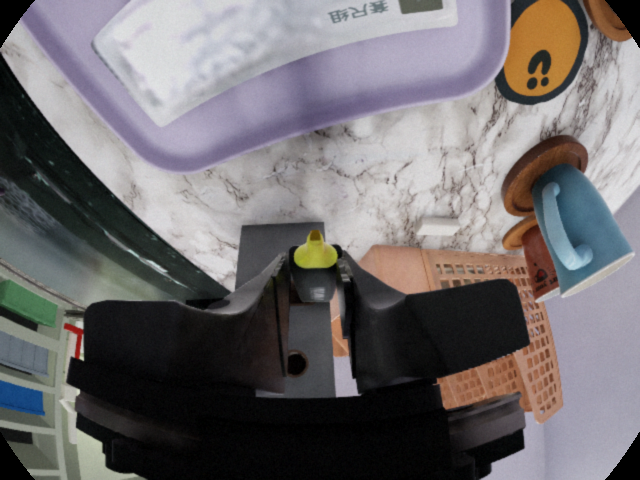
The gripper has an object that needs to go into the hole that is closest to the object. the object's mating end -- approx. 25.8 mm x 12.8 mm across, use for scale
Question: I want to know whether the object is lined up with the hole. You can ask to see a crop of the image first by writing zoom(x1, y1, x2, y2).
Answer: zoom(230, 210, 390, 370)
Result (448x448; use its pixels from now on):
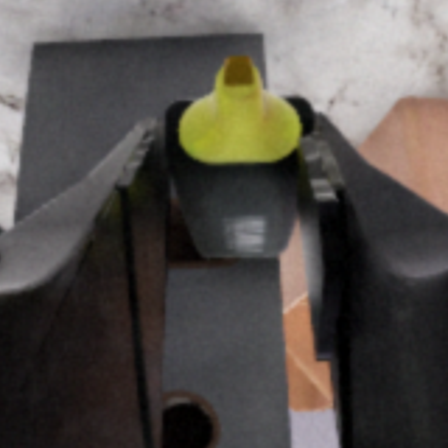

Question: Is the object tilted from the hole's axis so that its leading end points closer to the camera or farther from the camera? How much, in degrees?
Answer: 3° farther

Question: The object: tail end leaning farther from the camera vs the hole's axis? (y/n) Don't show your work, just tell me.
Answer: No

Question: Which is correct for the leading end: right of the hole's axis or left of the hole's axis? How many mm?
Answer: 18 mm right

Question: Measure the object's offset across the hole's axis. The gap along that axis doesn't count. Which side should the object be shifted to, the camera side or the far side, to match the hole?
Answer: The far side, 4 mm.

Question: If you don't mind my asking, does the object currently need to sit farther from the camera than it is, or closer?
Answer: farther

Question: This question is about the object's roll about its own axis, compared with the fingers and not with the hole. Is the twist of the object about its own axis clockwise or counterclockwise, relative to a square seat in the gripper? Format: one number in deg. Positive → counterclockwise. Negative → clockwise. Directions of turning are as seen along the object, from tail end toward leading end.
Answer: 0

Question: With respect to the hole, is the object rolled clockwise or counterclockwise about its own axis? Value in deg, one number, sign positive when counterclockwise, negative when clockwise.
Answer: 0

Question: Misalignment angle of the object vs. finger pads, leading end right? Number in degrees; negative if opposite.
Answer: -4

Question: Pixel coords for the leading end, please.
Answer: (242, 237)

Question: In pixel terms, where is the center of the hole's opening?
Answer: (175, 232)

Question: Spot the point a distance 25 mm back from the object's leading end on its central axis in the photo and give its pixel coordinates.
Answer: (241, 210)

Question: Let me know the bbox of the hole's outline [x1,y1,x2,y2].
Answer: [121, 202, 230, 263]

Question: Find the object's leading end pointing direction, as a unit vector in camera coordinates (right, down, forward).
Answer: [-0.01, 0.46, 0.89]

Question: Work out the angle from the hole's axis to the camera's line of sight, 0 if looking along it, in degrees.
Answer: 20

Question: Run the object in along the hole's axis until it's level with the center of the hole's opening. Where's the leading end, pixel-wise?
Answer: (242, 237)

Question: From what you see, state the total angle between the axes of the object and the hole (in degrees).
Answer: 3
